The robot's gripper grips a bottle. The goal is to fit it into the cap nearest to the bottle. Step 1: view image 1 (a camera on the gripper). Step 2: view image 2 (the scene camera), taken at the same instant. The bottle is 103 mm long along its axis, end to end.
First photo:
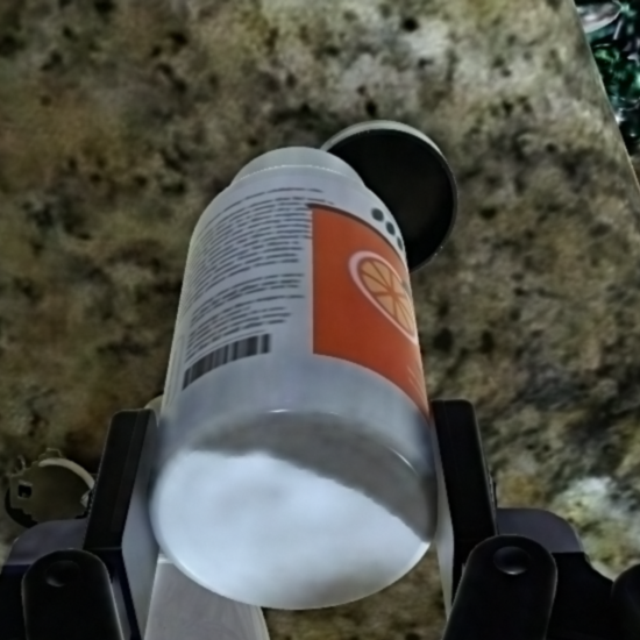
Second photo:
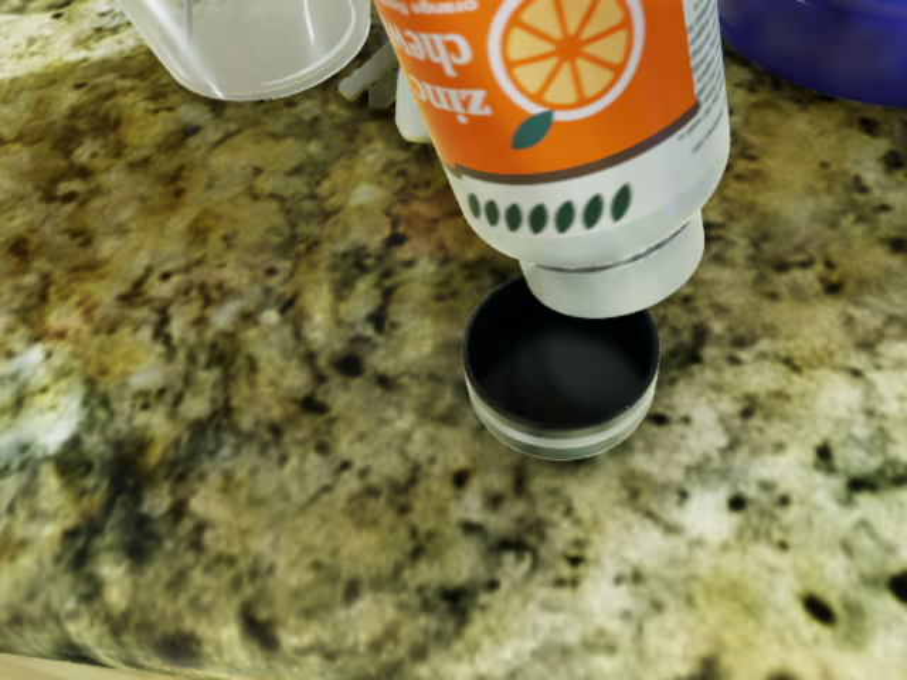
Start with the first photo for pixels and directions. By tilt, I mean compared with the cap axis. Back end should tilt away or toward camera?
toward
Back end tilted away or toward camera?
away
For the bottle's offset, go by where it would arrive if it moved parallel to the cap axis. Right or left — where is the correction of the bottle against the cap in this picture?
Right
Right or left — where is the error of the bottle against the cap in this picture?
Left
